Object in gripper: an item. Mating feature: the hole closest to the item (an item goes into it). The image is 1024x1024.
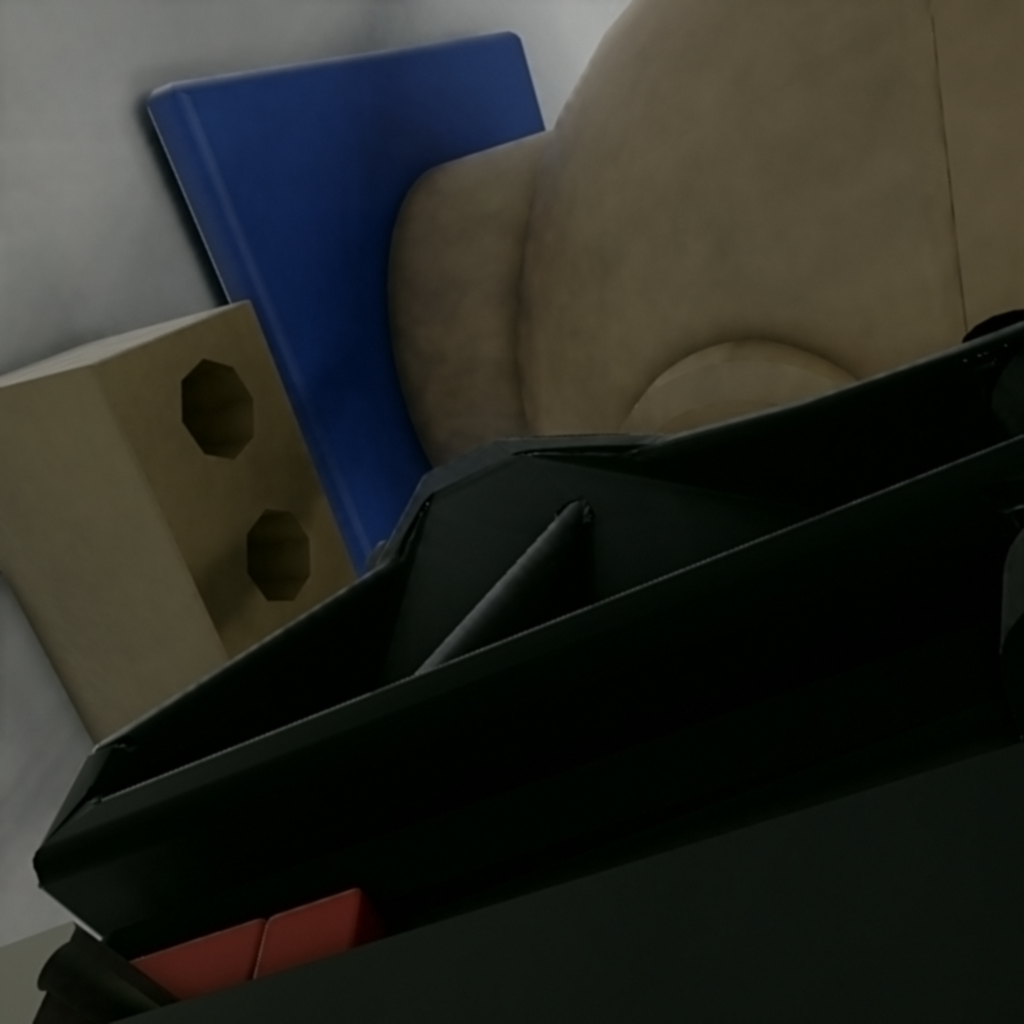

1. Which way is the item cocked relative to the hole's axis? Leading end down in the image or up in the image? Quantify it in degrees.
down, 10.1 deg
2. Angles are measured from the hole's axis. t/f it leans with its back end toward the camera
true
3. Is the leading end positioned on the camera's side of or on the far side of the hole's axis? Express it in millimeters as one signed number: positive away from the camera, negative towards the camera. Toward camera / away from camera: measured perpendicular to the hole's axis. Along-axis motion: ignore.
5
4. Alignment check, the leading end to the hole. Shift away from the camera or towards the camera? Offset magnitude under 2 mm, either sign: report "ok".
towards
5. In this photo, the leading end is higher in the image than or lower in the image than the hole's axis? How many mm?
lower, 3 mm
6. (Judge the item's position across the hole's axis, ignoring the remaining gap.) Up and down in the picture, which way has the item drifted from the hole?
Down
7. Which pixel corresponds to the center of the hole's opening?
[279, 555]
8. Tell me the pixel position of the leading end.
[369, 567]
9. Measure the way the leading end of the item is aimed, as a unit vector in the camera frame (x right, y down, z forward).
[-0.83, 0.27, 0.48]
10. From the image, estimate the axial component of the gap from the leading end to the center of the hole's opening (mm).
12 mm
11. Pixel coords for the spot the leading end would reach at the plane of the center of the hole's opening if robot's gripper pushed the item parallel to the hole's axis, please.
[305, 573]
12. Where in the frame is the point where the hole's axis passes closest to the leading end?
[345, 548]
